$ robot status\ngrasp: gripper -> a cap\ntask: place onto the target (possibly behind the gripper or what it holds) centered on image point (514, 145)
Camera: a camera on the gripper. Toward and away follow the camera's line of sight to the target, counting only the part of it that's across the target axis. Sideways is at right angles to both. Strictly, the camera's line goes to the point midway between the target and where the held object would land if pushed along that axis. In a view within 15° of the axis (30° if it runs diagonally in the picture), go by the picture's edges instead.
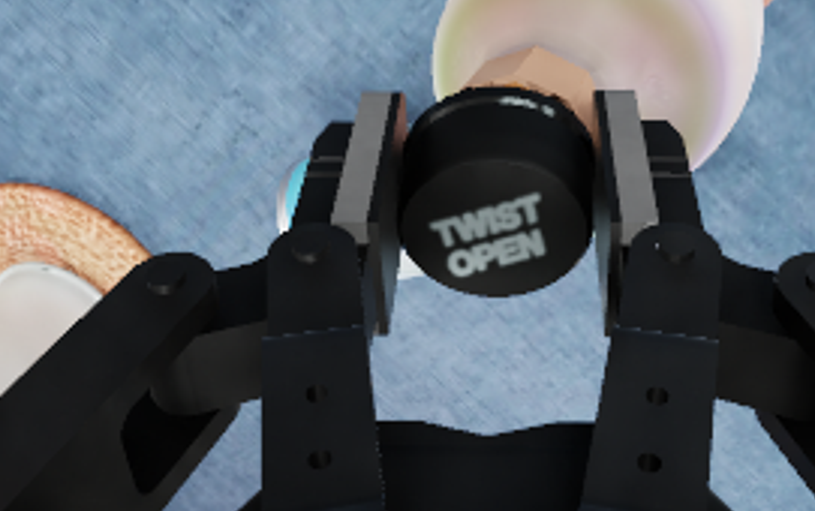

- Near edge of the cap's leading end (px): (548, 95)
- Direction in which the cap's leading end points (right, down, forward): [0.04, -0.63, 0.78]
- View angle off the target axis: 31.0°
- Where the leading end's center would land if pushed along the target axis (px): (514, 142)
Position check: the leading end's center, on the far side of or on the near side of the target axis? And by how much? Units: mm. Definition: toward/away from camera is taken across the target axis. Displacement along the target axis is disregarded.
0 mm
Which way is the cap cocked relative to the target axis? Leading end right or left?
Left
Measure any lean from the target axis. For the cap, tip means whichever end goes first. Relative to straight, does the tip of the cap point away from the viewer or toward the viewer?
toward
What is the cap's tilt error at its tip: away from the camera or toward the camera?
The tip is off by 2.9° toward the camera.
